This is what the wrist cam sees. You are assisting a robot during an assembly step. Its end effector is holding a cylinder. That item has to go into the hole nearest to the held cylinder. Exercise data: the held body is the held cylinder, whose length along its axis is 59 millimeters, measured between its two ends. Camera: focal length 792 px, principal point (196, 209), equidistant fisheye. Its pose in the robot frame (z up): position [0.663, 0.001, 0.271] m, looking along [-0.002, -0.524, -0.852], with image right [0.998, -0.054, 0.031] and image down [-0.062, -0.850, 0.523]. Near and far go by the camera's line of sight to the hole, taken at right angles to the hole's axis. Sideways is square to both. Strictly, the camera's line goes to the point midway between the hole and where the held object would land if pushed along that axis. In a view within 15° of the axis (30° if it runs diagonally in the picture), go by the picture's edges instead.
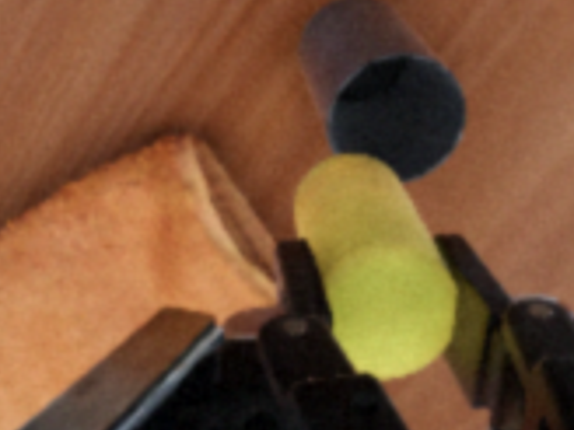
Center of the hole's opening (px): (398, 121)
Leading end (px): (349, 206)
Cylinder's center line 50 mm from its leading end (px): (380, 295)
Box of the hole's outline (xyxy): [331, 57, 462, 181]
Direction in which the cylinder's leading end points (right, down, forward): [0.05, -0.37, 0.93]
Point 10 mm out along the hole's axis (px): (406, 136)
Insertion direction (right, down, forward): [-0.03, -0.52, 0.85]
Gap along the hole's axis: 34.4 mm
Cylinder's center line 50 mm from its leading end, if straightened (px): (394, 329)
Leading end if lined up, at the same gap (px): (430, 177)
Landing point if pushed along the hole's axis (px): (327, 147)
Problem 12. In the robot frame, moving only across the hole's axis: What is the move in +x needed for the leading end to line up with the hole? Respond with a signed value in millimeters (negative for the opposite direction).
21.6
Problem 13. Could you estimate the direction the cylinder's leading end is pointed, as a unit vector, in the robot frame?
[0.07, -0.18, -0.98]
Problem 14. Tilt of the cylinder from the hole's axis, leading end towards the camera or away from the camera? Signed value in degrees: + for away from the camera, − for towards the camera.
11.0
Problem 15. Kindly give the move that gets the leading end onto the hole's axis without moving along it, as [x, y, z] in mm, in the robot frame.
[21.6, 7.3, 0.0]
